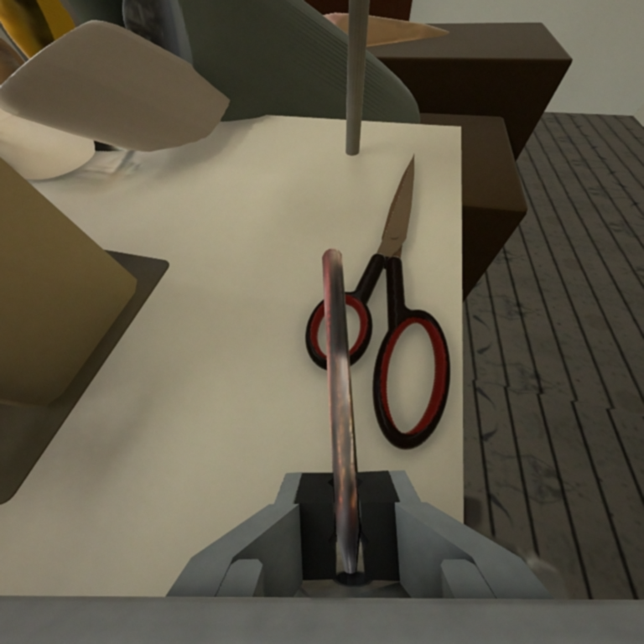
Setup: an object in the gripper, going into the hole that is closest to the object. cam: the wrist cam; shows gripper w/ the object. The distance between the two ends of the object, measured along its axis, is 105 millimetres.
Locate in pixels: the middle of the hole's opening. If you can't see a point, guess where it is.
[352, 578]
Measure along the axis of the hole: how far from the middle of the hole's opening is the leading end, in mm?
2 mm
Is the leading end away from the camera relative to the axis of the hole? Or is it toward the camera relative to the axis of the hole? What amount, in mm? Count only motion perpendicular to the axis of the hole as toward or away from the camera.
0 mm
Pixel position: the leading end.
[350, 569]
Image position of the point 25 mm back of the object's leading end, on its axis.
[344, 466]
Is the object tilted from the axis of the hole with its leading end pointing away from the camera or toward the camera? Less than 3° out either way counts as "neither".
Away
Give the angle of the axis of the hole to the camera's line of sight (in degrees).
73
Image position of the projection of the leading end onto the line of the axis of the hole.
[351, 570]
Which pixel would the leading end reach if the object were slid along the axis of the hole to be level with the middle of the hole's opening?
[351, 577]
